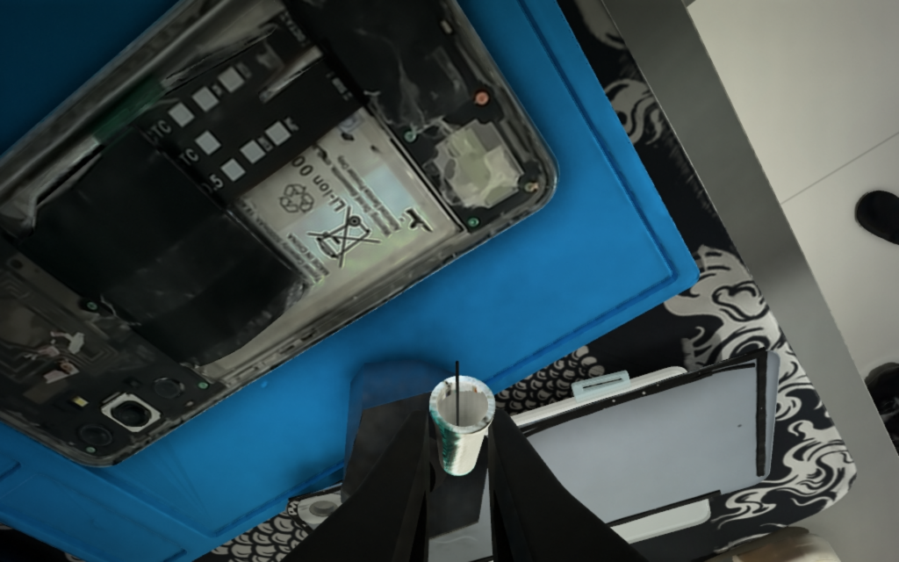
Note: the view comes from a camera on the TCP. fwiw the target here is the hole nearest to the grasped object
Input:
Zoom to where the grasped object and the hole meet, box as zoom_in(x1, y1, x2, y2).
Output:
zoom_in(350, 312, 600, 562)
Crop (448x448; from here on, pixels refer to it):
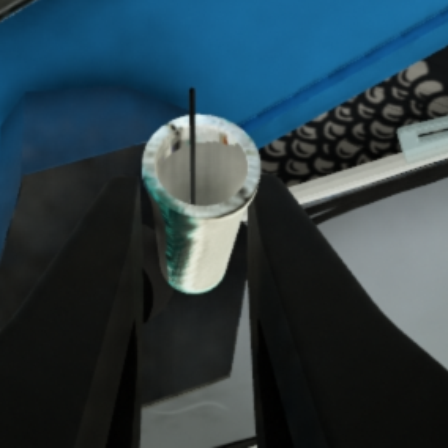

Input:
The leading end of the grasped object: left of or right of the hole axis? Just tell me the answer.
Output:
right

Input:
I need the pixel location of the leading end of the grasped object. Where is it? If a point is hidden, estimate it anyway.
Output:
(193, 264)

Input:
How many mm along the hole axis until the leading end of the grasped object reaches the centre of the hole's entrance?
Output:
Unclear when looking along the axis: probably 0 to 12 mm. A side view would help.

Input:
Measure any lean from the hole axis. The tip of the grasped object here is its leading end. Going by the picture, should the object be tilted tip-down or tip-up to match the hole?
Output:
tip-up

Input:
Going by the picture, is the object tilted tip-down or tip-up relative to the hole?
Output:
tip-down

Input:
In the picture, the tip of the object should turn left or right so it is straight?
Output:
left

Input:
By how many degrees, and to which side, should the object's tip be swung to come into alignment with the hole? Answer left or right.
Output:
7.7 degrees, left

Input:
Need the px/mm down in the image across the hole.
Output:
8.7

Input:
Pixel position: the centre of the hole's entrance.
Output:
(124, 272)

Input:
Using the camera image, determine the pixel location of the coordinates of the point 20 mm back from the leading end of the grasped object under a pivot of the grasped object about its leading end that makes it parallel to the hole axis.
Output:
(229, 227)

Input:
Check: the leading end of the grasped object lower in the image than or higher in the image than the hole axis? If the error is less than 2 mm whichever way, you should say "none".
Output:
none

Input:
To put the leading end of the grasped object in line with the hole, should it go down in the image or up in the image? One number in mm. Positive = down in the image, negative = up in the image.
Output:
-0.2

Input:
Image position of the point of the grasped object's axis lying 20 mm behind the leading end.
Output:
(199, 172)

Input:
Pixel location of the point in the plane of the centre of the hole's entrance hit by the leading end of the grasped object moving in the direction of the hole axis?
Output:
(182, 275)

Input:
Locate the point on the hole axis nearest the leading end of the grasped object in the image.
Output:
(131, 261)

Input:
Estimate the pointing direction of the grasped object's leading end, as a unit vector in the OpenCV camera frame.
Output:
[-0.02, 0.69, 0.72]
